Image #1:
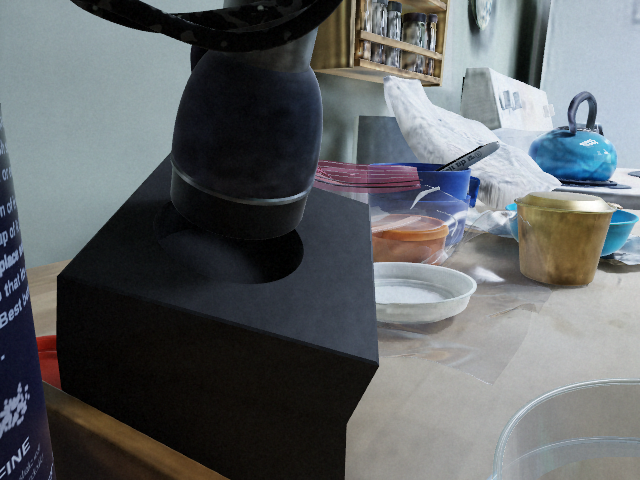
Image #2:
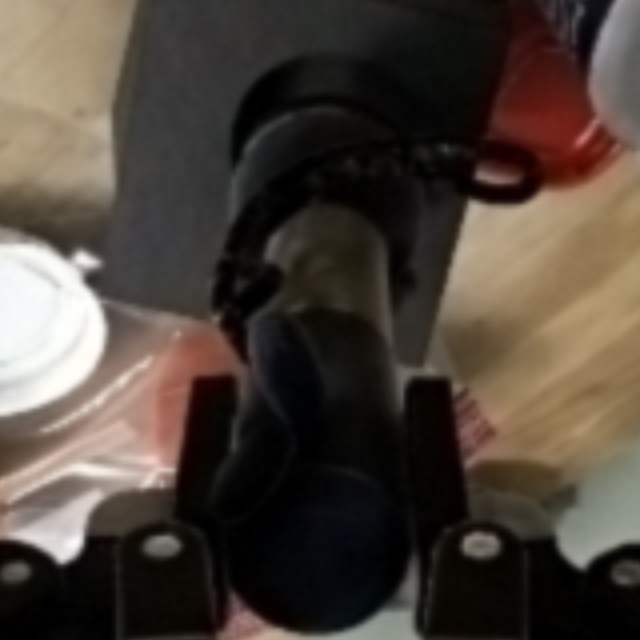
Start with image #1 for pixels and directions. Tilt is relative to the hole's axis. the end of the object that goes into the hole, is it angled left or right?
right

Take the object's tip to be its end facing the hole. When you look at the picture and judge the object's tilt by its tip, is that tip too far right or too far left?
The tip is too far right.

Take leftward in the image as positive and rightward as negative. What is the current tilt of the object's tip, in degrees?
-3.7°

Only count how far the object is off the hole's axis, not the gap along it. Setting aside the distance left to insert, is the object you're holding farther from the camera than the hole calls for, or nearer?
Farther

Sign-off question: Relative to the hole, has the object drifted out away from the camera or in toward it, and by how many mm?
Out away from the camera, 3.1 mm

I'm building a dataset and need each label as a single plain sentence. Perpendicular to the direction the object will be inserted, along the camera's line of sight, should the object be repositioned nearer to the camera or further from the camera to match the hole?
It should be repositioned nearer to the camera.
